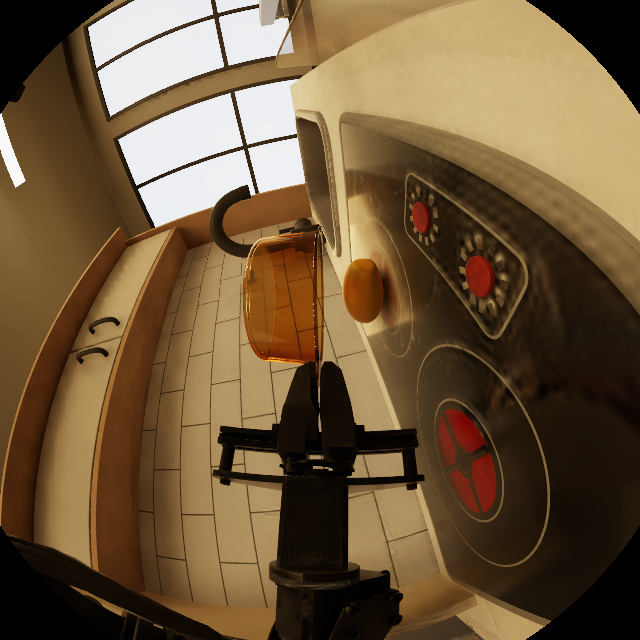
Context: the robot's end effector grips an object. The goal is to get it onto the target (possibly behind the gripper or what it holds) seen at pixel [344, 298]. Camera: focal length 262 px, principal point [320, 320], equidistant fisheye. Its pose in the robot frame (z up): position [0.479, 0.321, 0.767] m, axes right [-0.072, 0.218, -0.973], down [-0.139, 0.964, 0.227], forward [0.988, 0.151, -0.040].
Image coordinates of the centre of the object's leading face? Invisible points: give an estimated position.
[321, 298]
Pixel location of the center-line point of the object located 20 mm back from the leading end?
[289, 298]
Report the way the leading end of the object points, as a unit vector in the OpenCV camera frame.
[1.00, -0.01, -0.05]
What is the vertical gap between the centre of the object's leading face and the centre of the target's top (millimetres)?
14.2
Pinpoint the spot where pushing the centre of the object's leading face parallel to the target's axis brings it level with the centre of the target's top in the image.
[343, 293]
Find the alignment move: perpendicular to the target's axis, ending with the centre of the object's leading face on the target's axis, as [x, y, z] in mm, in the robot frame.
[1.6, 3.3, 0.0]
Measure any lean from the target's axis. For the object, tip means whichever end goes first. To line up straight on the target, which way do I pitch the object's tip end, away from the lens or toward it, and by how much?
Away from the lens, 6°
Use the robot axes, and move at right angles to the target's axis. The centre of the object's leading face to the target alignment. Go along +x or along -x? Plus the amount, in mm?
Can't tell exactly from this view: somewhere between 6.0 mm -x and 10.0 mm +x. I'd look again from closer, or from another side.
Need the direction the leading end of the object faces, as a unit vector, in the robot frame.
[-0.12, 0.20, -0.97]
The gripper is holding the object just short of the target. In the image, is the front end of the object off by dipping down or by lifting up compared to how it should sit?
down
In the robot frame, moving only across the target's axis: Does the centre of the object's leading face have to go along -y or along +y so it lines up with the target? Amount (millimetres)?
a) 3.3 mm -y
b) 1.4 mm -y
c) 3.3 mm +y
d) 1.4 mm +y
c
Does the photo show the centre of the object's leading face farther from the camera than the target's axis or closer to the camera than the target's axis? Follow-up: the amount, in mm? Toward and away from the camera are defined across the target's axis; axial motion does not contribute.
Can't tell exactly from this view: somewhere between 5.0 mm closer and 13.0 mm farther. A closer look or another angle would help.
